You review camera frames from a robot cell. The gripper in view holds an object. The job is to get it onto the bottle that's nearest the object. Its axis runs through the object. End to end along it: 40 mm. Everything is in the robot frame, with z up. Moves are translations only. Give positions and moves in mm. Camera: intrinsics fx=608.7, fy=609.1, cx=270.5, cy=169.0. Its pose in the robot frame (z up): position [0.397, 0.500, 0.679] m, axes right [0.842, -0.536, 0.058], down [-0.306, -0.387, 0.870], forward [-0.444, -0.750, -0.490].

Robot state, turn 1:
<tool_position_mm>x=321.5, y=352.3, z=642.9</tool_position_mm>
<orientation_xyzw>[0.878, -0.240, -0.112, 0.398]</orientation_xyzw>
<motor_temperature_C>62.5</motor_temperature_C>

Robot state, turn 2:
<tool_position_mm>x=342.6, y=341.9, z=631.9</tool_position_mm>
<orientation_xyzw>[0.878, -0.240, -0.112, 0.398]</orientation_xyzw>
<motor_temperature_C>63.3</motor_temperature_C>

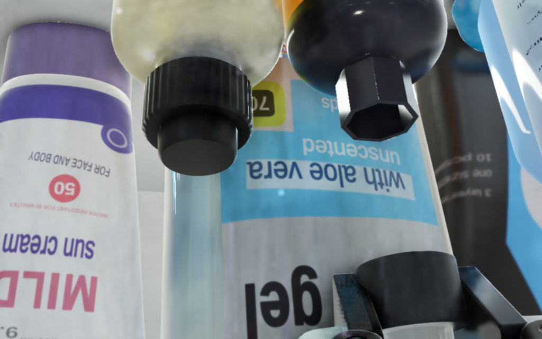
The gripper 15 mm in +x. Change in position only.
x=15.0, y=0.0, z=0.0
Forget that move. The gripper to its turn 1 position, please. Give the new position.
x=321.5, y=352.3, z=642.9
